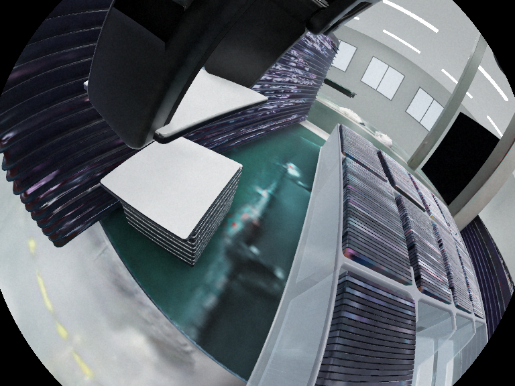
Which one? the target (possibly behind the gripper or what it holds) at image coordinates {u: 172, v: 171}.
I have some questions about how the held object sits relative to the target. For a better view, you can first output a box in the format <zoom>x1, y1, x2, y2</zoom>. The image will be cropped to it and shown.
<zoom>100, 0, 370, 270</zoom>
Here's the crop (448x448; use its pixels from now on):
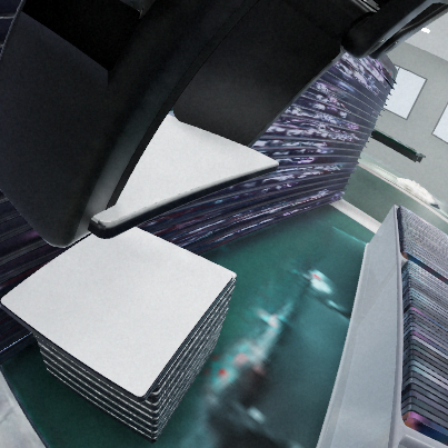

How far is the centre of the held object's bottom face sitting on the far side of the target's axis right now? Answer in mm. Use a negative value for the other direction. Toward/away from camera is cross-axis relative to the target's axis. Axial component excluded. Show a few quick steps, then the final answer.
Leading end at (127, 146), target at (121, 284)
Gap along the axis ≈ 35.2 mm
Pushed straight on, it lands at (117, 283)
Its miss has a component of 1.1 px farther from the camera
Scale that way ≈ 2.6 px/mm
Offset = 1.1 / 2.6 = 0.4 mm
Final answer: +0.4

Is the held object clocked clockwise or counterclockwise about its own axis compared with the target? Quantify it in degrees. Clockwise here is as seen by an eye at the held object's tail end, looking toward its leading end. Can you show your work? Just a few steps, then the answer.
Across its leading end, its midline runs from (14, 179) to (199, 135)
Matched to the target, that would run from (24, 185) to (189, 131)
So it's rolled about 8° clockwise
Final answer: Clockwise, 8 degrees

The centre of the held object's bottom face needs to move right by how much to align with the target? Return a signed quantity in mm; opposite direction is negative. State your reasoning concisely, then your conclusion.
Leading end at (127, 146), target at (121, 284)
Gap along the axis ≈ 35.2 mm
Pushed straight on, it lands at (117, 283)
Its miss has a component of 4.0 px left
Scale that way ≈ 3.83 px/mm
Offset = 4.0 / 3.83 = 1.0 mm
Final answer: +1.0

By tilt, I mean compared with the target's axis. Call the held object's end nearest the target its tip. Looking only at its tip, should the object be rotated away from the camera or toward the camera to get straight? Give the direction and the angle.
Toward the camera, 2°

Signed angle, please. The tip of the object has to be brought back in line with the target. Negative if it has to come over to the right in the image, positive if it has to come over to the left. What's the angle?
-2°

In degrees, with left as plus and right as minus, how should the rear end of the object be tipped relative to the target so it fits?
+2°
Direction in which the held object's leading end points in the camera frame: [-0.35, 0.65, 0.67]
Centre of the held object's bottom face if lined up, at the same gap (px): (133, 147)
